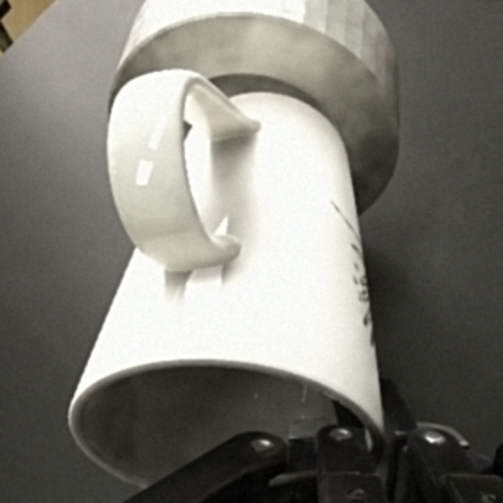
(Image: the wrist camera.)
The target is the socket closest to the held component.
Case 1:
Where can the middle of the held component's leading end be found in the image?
[265, 171]
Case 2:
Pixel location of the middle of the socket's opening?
[253, 153]
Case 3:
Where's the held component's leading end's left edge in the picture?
[182, 156]
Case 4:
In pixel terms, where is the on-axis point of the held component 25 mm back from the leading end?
[259, 210]
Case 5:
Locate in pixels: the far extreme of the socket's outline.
[244, 211]
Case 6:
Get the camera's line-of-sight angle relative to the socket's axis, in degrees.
45
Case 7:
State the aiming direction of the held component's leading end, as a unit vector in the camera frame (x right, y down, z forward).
[0.07, -0.79, 0.61]
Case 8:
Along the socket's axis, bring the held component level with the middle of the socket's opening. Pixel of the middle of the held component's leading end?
[267, 153]
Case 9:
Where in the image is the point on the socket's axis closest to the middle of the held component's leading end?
[250, 171]
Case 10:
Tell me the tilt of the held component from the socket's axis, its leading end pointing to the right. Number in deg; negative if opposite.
0
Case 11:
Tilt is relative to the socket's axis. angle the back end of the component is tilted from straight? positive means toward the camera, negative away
+11°
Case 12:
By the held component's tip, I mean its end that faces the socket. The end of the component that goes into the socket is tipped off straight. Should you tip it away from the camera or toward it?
toward
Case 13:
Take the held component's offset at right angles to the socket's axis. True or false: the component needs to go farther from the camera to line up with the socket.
True
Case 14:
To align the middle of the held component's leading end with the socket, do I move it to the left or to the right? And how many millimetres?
6.2 mm left
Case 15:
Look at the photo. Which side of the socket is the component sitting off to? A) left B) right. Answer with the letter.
B
